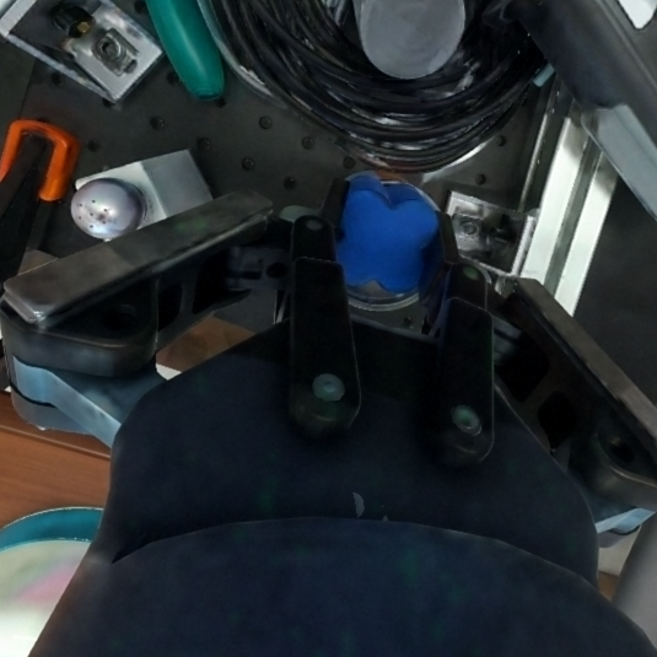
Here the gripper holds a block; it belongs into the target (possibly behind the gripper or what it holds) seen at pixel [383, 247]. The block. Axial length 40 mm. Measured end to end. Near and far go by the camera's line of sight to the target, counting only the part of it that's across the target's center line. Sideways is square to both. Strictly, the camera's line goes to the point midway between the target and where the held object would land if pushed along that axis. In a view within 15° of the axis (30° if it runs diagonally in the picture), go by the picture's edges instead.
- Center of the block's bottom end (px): (378, 218)
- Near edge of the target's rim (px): (360, 191)
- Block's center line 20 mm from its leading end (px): (380, 229)
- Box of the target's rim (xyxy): [322, 187, 442, 303]
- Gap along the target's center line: 2.1 mm
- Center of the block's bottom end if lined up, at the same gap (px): (383, 249)
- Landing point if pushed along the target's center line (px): (377, 217)

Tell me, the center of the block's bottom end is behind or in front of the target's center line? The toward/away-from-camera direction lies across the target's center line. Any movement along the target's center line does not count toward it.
In front

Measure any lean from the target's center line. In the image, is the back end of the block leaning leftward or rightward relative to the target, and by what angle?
Leftward, 3°

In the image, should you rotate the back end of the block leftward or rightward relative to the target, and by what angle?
Rightward, 3°
